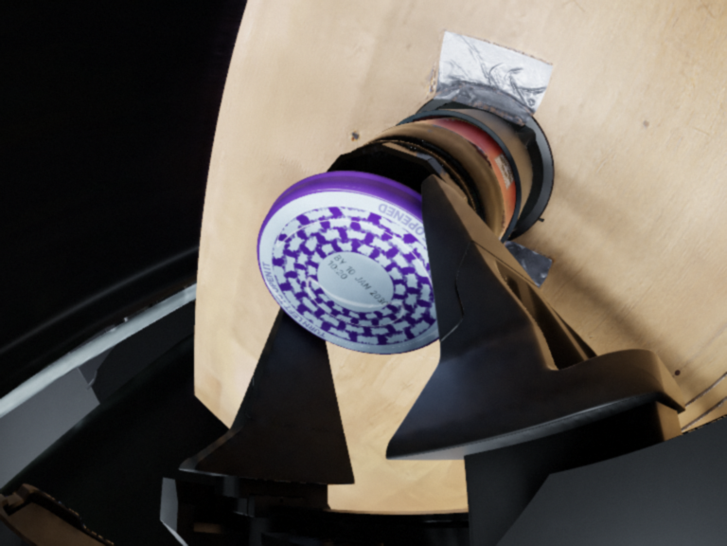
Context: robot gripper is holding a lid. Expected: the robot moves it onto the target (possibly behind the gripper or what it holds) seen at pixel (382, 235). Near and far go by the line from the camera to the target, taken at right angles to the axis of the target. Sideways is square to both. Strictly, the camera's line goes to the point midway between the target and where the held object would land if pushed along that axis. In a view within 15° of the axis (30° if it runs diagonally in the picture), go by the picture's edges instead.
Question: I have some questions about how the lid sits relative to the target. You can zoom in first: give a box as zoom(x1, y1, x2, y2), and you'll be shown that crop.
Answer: zoom(180, 20, 560, 400)
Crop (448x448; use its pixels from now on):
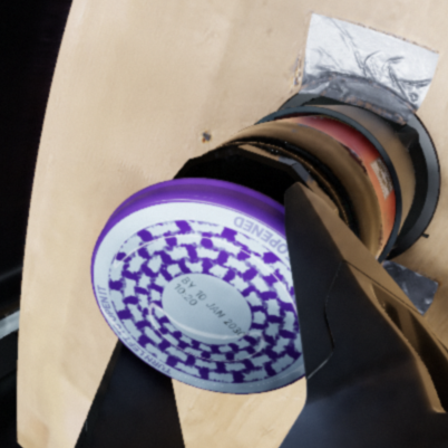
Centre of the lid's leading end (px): (213,294)
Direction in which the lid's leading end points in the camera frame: [0.28, -0.63, 0.73]
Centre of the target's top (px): (238,253)
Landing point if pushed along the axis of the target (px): (237,274)
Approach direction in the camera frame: [0.49, -0.41, 0.77]
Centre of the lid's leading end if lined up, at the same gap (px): (213,272)
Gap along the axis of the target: 14.5 mm
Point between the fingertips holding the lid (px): (207,274)
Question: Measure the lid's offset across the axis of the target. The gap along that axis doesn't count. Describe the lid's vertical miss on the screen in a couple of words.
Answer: Too far down
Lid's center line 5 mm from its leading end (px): (207,306)
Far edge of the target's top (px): (177,302)
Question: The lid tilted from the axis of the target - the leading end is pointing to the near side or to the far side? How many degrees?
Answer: 0°
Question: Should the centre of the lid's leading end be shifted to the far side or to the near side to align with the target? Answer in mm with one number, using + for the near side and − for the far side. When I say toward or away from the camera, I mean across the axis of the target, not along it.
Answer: +4.6
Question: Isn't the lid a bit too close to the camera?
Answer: No
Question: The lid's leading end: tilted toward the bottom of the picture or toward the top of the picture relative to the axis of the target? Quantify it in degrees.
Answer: 18° up
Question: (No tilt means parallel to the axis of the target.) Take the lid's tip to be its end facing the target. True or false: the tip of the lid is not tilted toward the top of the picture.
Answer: False
